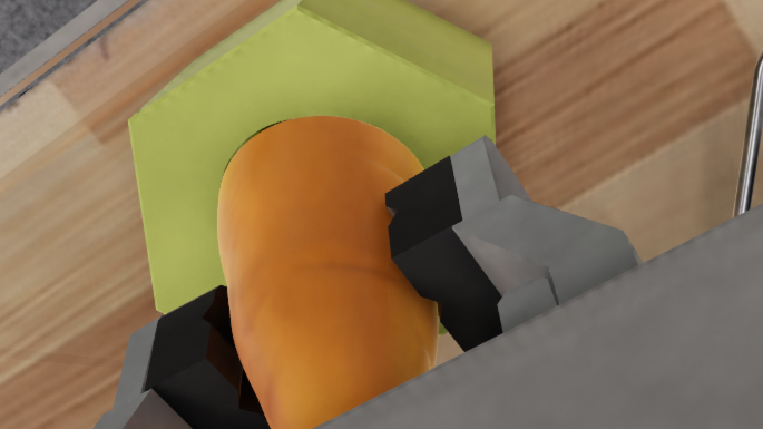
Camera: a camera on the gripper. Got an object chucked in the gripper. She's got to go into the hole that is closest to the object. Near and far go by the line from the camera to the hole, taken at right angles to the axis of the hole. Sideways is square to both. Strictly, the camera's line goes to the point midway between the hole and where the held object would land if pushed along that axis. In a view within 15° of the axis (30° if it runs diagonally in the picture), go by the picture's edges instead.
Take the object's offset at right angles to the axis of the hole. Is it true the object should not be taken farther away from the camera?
No
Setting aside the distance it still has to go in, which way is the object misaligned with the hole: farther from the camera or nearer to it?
Nearer
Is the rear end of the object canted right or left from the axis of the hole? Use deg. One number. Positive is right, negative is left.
+12
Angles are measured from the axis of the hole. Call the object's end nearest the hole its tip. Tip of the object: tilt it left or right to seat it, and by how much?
Right by 12°
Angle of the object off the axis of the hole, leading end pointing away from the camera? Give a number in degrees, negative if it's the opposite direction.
-9
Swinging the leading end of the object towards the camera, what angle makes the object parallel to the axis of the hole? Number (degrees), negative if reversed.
-9
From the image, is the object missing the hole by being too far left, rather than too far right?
No
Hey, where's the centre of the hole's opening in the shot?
(315, 214)
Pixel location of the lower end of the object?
(325, 207)
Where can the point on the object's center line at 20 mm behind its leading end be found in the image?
(328, 291)
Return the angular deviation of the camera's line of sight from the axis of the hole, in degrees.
23
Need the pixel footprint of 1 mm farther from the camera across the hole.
5.8
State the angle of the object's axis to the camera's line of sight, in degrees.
33
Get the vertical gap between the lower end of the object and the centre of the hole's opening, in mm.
14.1
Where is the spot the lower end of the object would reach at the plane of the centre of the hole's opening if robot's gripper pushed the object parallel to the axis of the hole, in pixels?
(337, 176)
